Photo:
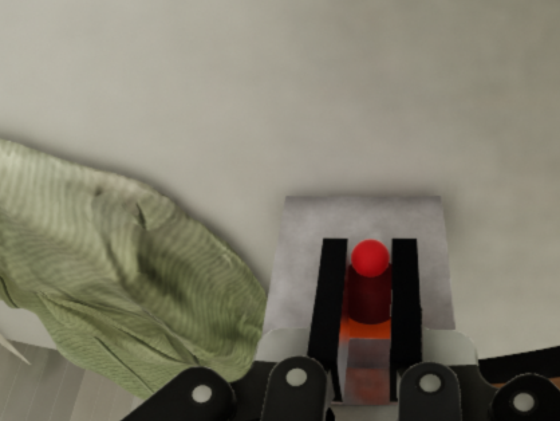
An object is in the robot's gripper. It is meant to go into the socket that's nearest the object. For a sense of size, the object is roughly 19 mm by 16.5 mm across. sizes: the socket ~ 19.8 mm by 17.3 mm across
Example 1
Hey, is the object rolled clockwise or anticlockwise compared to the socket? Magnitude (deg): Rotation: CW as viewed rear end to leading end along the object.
1° clockwise
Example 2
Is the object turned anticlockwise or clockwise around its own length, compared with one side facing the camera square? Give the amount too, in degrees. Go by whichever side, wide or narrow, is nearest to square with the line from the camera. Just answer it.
3° clockwise
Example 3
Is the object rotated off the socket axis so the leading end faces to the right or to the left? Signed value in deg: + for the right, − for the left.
0
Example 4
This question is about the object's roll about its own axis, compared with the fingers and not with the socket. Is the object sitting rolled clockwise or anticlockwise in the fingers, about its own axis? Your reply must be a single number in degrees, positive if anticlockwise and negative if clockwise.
0
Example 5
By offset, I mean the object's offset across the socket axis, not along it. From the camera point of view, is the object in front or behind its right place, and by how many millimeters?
Behind, 3 mm
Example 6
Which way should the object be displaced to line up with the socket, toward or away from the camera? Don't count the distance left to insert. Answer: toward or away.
toward
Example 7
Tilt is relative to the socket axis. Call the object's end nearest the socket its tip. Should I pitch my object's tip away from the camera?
Yes.
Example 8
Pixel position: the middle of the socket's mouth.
(372, 343)
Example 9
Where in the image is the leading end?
(371, 321)
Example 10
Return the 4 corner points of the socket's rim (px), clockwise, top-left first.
(341, 318), (404, 318), (405, 368), (338, 368)
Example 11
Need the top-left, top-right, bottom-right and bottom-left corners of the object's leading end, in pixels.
(342, 300), (402, 302), (402, 342), (337, 340)
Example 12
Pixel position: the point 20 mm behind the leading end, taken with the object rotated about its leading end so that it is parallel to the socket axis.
(370, 288)
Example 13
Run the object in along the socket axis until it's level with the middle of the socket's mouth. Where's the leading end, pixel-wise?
(371, 335)
